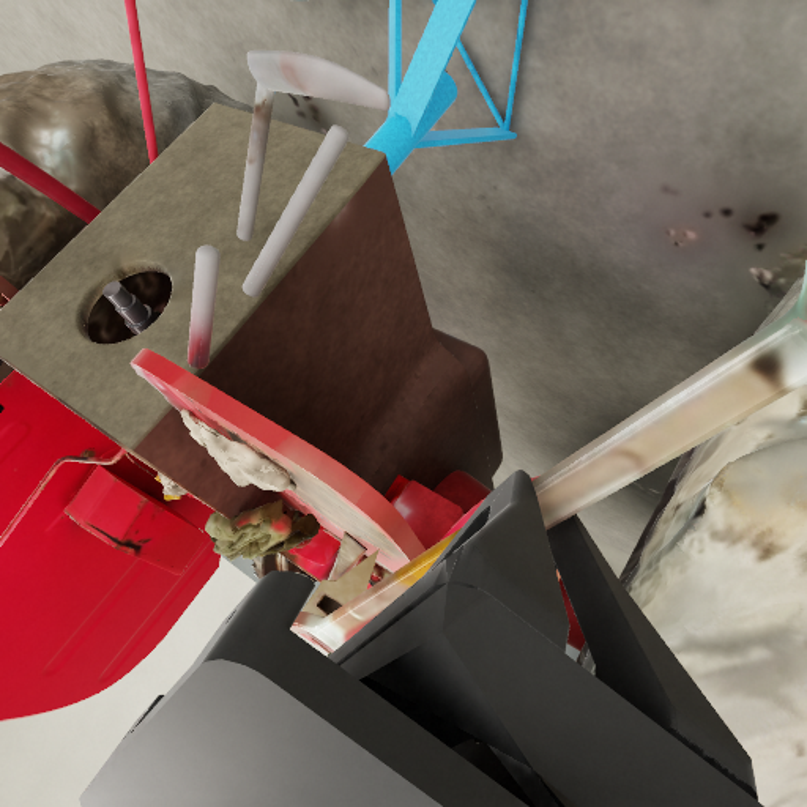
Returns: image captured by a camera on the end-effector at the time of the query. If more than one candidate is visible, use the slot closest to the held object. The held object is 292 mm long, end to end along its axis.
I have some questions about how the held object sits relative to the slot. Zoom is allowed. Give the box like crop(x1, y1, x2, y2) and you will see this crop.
crop(80, 490, 390, 800)
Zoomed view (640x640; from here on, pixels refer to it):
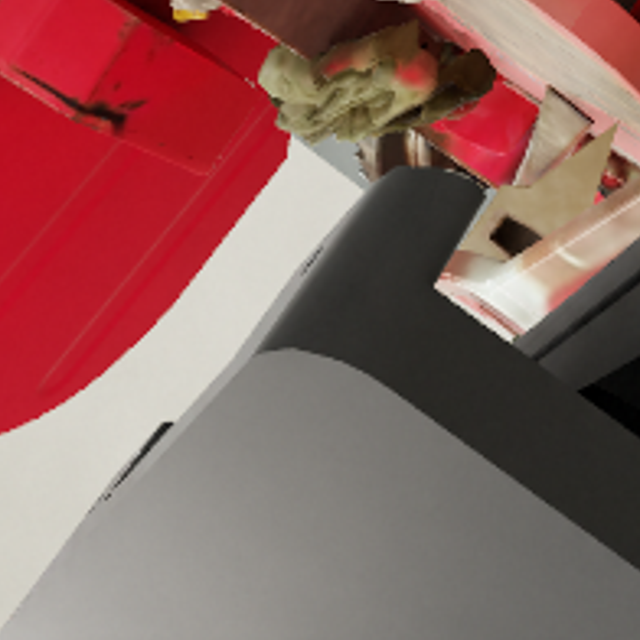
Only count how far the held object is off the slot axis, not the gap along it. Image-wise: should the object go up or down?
Up
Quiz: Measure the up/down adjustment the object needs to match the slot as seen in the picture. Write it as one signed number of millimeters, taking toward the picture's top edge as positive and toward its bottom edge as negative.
+11.0 mm
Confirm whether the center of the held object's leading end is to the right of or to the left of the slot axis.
Left
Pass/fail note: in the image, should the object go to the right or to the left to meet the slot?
To the right
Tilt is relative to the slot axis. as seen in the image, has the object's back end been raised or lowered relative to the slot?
it's been raised.
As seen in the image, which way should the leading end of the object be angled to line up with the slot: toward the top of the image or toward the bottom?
top
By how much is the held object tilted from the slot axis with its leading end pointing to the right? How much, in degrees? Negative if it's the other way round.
-23
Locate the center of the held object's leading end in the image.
(473, 323)
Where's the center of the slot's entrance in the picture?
(532, 251)
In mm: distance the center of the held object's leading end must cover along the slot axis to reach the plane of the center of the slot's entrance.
Can't tell exactly when looking along the axis: probably 257 to 317 mm. A side view would help.
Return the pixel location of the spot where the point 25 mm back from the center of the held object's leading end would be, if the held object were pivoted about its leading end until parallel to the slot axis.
(464, 331)
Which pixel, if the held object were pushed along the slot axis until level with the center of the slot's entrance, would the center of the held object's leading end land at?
(520, 277)
